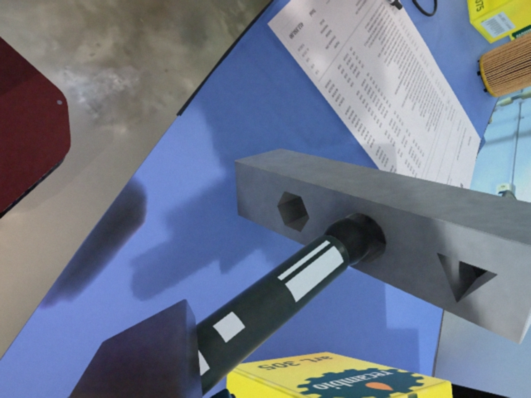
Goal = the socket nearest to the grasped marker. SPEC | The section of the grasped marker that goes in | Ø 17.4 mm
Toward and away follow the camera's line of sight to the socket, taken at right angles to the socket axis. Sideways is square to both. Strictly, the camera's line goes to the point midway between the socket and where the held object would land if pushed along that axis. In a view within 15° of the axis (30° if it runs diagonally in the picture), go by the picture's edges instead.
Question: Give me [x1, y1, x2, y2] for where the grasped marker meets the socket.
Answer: [250, 150, 470, 370]
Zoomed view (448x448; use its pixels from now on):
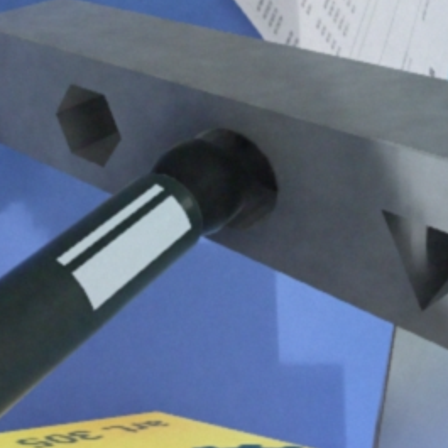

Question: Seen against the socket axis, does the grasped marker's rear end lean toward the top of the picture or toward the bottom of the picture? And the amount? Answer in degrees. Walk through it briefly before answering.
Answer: Leading end at (211, 174)
50 mm back along its center line: (29, 320)
If it were straight, that would be at (23, 286)
The difference has a component of 32.6 px toward the bottom of the picture
At about 6.72 px/mm, that's 32.6 / 6.72 = 4.9 mm
Its rear end leans asin(4.9 / 50) = 6° that way, so its leading end points toward the top of the picture
Answer: Down, 6°

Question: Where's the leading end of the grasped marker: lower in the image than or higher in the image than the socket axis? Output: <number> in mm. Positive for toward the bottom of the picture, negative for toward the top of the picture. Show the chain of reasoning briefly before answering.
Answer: Leading end at (211, 174), socket at (227, 179)
Gap along the axis ≈ 3.6 mm
Pushed straight in, it lands at (221, 168)
Its miss has a component of 12.5 px toward the top of the picture
Scale that way ≈ 5.16 px/mm
Offset = 12.5 / 5.16 = 2.4 mm
Answer: -2.4

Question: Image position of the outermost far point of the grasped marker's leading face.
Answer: (187, 188)

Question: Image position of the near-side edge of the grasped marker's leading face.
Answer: (238, 158)

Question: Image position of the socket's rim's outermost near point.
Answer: (266, 156)

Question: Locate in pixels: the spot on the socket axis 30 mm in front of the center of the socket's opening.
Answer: (131, 239)

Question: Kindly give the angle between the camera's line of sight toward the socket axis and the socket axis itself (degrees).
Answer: 40°

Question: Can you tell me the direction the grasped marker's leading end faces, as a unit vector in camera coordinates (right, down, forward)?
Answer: [0.71, -0.39, 0.58]

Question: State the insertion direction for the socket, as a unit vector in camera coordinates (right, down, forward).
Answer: [0.73, -0.27, 0.62]
